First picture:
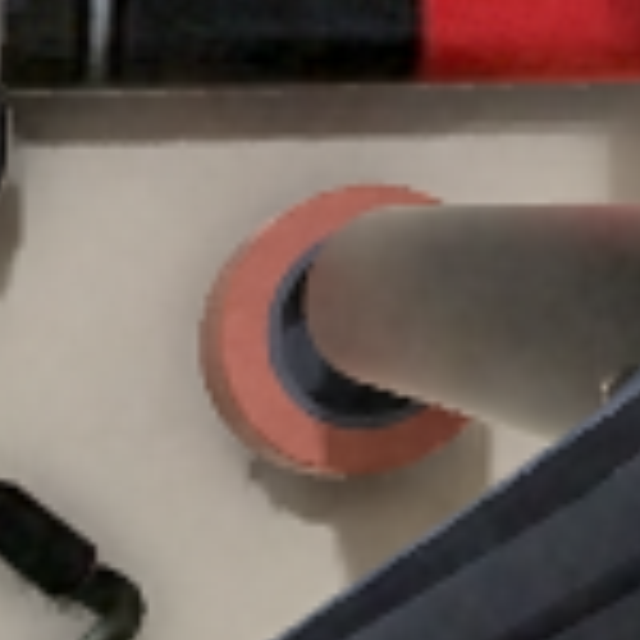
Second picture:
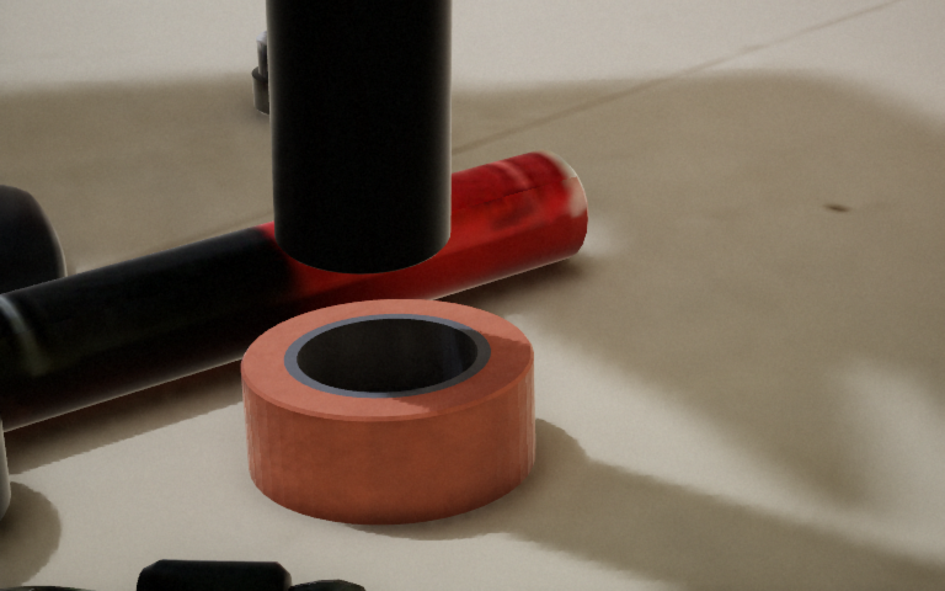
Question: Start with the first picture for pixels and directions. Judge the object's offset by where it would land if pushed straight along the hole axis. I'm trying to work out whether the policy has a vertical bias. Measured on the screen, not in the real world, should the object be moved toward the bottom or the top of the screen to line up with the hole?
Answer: Bottom
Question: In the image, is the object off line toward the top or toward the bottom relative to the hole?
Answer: Toward the top
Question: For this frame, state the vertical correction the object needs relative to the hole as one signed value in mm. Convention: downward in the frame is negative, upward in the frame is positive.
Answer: -3.6 mm
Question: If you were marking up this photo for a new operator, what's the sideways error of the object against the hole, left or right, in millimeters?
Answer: Left, 1.5 mm
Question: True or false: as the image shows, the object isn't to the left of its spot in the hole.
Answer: False
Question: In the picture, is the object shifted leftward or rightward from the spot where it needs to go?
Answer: It's shifted leftward.
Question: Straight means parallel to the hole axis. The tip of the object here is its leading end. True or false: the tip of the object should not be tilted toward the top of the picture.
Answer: True
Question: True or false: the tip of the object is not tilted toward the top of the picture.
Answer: False
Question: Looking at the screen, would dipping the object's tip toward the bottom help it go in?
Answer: Yes
